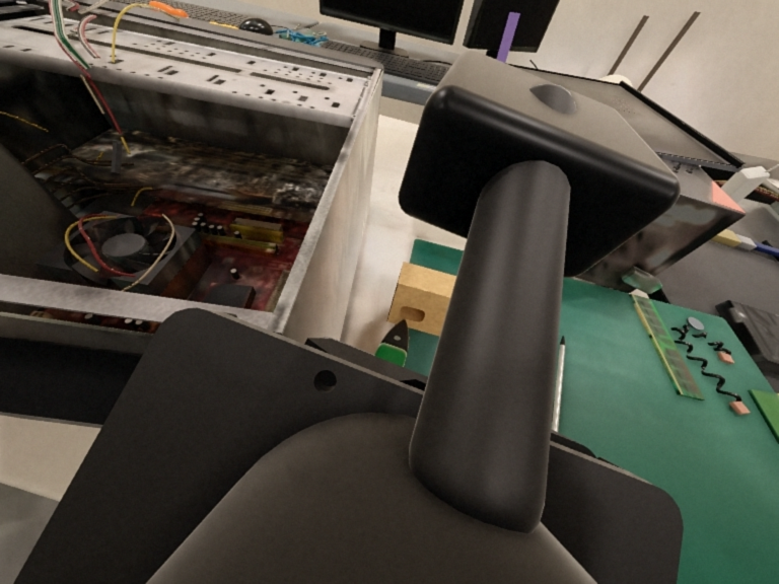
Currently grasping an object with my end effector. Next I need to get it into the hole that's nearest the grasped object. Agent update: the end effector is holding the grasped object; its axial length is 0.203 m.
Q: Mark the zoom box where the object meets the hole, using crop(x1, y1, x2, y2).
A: crop(360, 270, 470, 380)
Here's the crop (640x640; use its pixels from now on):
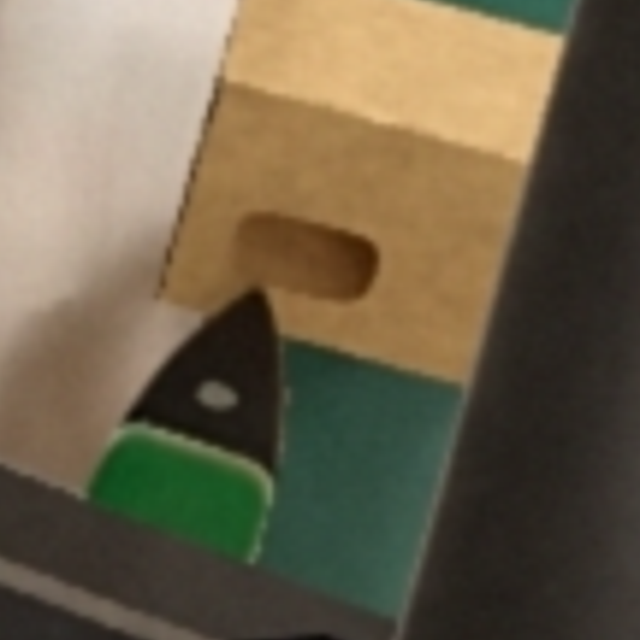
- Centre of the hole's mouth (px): [303, 258]
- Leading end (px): [258, 295]
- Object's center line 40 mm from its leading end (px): [185, 483]
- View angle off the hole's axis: 36.9°
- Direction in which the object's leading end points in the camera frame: [0.27, -0.49, 0.83]
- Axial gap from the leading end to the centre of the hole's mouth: 6.6 mm
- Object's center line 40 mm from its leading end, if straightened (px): [225, 495]
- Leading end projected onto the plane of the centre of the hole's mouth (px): [263, 268]
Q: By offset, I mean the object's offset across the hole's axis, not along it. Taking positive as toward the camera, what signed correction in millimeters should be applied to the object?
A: +3.1 mm
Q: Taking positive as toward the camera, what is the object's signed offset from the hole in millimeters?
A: -3.1 mm
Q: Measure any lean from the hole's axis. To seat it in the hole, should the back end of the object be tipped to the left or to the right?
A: right
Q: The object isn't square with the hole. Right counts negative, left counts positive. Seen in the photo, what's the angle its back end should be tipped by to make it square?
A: -7.3°
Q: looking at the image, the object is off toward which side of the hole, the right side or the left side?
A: the left side
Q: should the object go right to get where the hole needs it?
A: yes
